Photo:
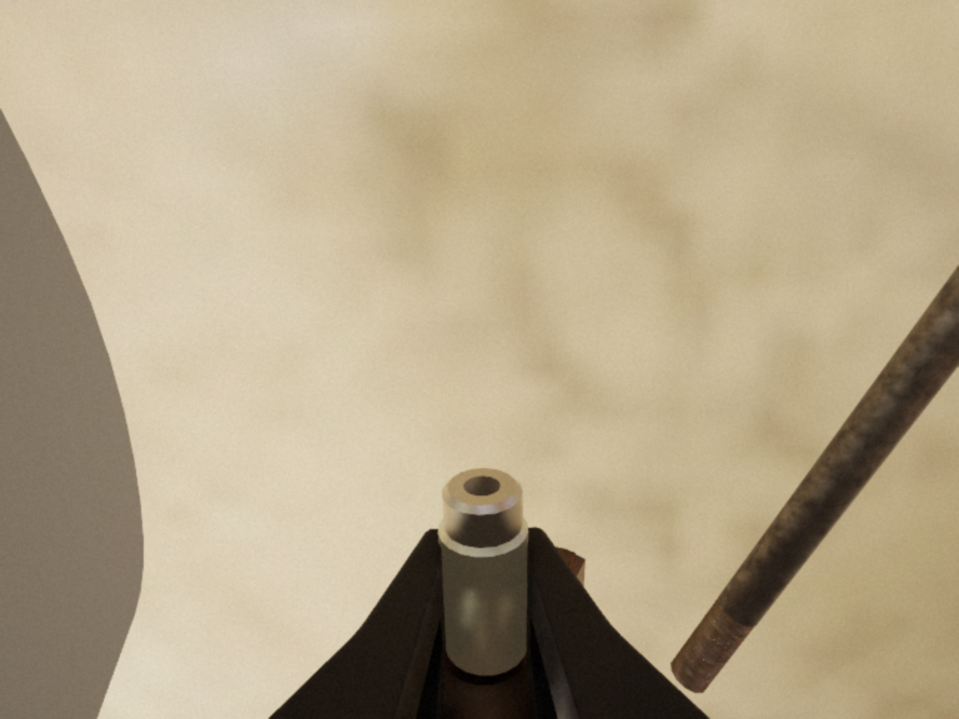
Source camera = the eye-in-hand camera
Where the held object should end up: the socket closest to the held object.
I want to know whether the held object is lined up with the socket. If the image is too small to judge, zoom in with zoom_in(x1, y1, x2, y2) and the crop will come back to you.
zoom_in(300, 359, 660, 719)
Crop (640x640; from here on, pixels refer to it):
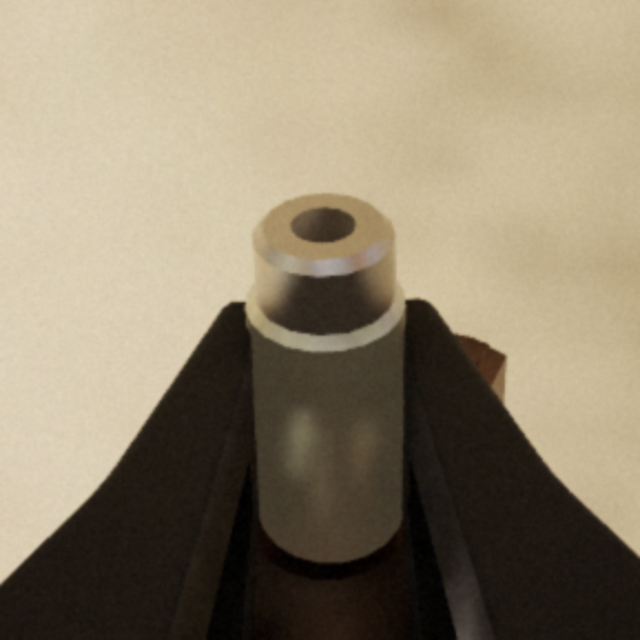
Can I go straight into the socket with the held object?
Not yet. Shift the held object 2 mm farther from the camera. Then guide it straight in.
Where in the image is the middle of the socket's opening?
(327, 509)
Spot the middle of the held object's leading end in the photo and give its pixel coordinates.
(331, 516)
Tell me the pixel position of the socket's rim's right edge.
(409, 508)
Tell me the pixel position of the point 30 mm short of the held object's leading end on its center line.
(324, 262)
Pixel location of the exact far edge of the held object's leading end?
(330, 463)
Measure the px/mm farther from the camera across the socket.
7.7
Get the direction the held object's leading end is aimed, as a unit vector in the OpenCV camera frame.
[0.03, 0.94, 0.34]
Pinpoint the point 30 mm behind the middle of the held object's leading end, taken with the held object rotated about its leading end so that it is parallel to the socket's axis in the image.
(328, 263)
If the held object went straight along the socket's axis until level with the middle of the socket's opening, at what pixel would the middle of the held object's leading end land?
(331, 525)
